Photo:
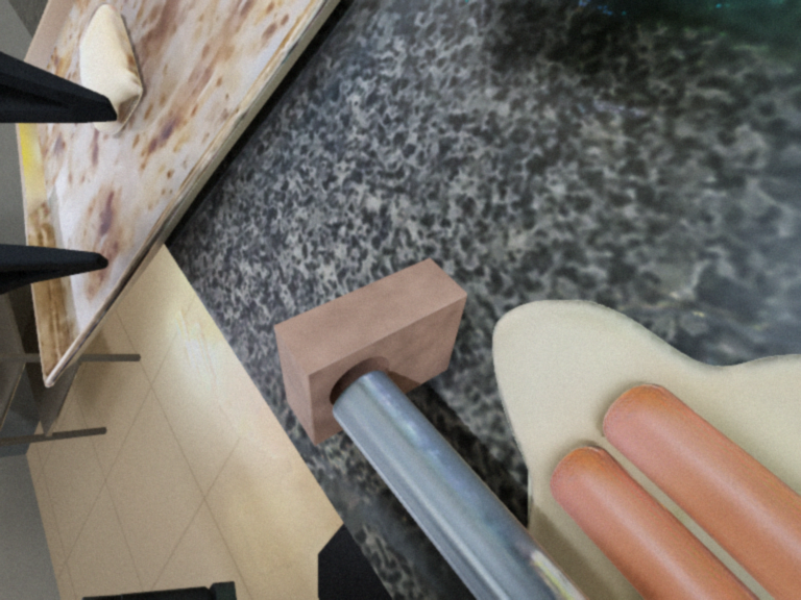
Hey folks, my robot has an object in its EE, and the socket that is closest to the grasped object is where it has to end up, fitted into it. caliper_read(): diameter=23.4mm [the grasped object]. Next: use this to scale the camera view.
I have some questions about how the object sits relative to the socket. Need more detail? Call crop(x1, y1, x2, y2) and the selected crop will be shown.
crop(260, 230, 630, 600)
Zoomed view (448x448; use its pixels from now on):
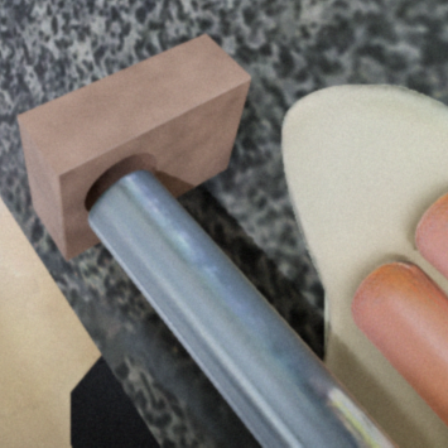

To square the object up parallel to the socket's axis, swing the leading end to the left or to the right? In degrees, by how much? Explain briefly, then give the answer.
Leading end at (120, 197)
50 mm back along its center line: (238, 338)
If it were straight, that would be at (228, 345)
The difference has a component of 12.4 px to the right
At about 4.07 px/mm, that's 12.4 / 4.07 = 3.0 mm
Its rear end leans asin(3.0 / 50) = 3° that way, so its leading end points to the left
Answer: 3° right

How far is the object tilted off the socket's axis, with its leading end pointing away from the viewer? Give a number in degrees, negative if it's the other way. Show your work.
If it were straight, the object would be seen about 64° from end-on
It's seen about 68° from end-on
Its rear end leans 68 - 64 = 4° away from the viewer, so its leading end points toward the viewer
Answer: -4

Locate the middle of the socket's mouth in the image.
(121, 184)

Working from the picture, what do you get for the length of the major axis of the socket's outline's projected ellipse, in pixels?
86

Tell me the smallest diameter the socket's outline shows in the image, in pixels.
38

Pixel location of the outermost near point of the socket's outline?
(109, 167)

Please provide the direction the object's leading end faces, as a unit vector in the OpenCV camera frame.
[-0.64, -0.63, 0.45]

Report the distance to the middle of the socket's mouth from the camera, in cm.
17.3 cm

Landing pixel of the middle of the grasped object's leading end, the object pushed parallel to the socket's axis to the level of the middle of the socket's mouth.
(114, 189)
